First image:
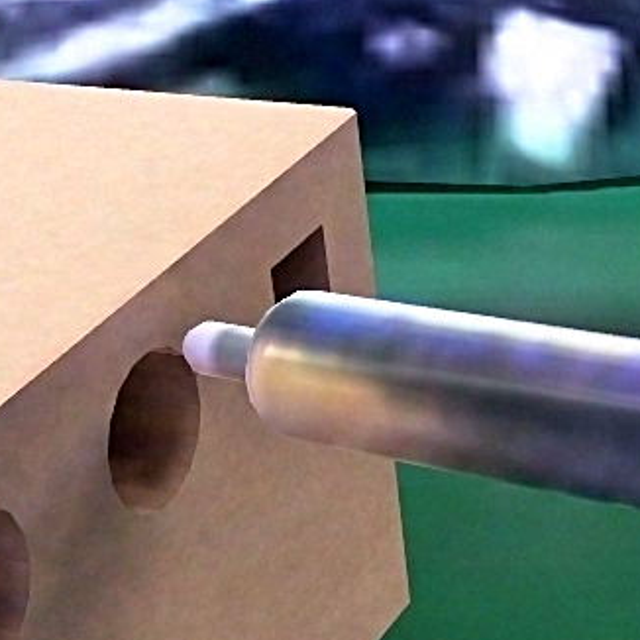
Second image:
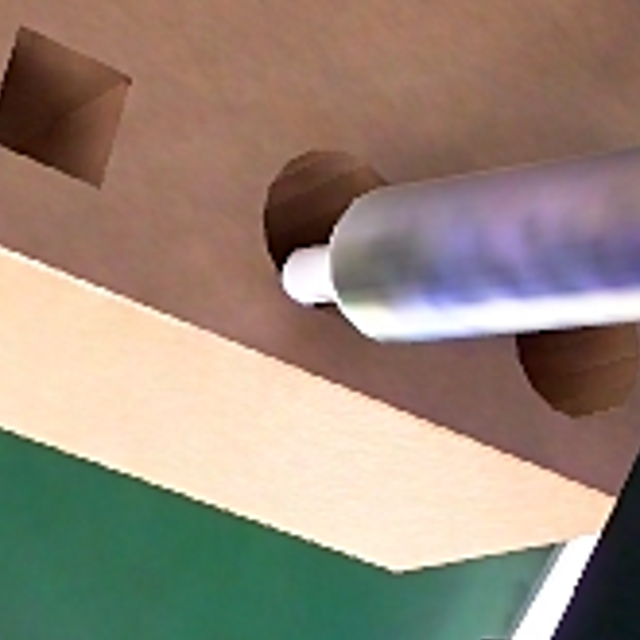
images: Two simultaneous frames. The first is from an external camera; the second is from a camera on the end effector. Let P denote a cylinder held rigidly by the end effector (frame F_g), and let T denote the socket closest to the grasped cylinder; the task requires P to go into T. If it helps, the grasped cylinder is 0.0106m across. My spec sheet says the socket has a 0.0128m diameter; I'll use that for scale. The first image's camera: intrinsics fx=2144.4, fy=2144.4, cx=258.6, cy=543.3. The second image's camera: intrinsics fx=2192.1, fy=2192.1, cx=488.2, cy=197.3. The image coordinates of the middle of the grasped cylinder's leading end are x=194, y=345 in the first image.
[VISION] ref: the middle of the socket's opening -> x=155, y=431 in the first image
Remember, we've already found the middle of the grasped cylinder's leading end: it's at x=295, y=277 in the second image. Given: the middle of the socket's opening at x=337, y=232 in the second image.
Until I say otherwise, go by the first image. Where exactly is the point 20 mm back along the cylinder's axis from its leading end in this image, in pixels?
x=409, y=383
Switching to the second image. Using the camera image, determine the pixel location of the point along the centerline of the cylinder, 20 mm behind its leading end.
x=487, y=253
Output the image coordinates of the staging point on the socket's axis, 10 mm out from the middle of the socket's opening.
x=413, y=200
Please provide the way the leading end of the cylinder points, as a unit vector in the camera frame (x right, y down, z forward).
[-0.69, 0.11, 0.71]
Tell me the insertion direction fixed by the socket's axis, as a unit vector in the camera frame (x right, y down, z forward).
[-0.59, 0.24, 0.77]
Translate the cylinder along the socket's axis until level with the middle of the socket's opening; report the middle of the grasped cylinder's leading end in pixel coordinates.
x=280, y=283
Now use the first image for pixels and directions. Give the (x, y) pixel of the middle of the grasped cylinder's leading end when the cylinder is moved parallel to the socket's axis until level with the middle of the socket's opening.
x=169, y=342
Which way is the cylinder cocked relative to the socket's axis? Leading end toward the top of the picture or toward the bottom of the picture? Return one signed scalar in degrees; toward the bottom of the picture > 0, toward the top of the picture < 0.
-1
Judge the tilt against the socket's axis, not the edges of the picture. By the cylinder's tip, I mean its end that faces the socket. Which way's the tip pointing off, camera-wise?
Away from the camera.
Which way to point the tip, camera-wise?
Toward the camera.
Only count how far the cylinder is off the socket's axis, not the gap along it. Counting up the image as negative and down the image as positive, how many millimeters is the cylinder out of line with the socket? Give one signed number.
-7 mm
